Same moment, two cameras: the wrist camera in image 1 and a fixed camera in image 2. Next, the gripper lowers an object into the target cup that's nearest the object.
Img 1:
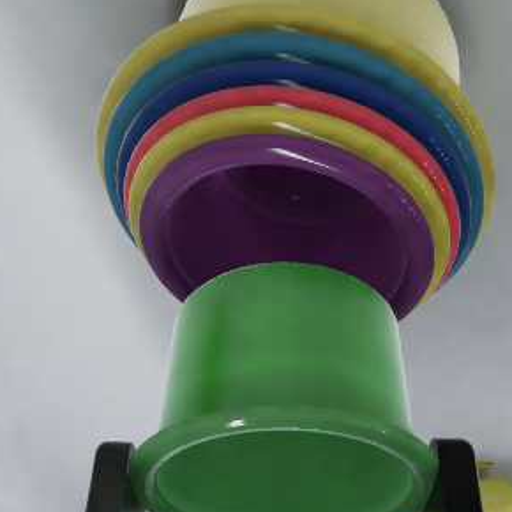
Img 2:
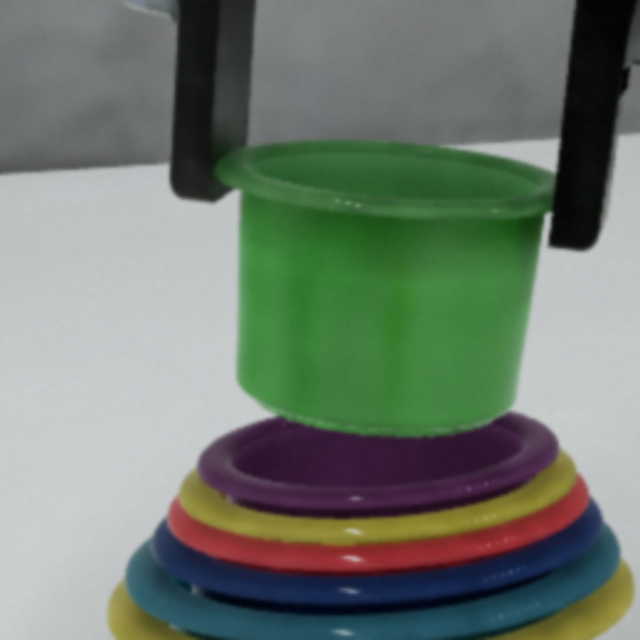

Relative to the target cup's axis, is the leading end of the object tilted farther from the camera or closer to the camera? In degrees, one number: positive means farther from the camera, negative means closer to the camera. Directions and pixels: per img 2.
2
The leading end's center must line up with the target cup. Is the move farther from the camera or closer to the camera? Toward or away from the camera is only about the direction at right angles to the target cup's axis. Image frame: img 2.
farther
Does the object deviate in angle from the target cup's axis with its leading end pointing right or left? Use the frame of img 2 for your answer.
left
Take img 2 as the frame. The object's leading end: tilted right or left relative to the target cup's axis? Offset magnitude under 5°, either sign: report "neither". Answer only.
left
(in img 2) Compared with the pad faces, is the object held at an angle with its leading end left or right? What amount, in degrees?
0°
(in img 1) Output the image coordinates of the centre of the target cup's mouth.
(283, 263)
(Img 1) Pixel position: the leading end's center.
(286, 328)
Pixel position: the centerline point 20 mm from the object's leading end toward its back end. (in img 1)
(285, 413)
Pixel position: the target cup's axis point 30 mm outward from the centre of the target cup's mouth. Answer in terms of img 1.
(258, 389)
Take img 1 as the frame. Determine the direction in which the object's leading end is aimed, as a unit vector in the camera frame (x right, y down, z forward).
[0.00, -0.85, 0.53]
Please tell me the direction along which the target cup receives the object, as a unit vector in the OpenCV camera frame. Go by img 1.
[0.14, -0.84, 0.53]
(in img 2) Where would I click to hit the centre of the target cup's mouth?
(376, 442)
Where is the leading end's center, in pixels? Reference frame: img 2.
(374, 400)
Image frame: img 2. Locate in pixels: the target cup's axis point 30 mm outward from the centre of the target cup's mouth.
(366, 261)
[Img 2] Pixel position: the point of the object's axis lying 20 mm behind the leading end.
(385, 277)
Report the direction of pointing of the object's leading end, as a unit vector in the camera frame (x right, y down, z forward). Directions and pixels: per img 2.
[-0.06, 0.93, 0.36]
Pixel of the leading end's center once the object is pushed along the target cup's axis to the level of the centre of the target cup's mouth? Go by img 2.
(377, 457)
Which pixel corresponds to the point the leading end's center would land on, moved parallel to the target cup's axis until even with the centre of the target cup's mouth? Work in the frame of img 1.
(293, 292)
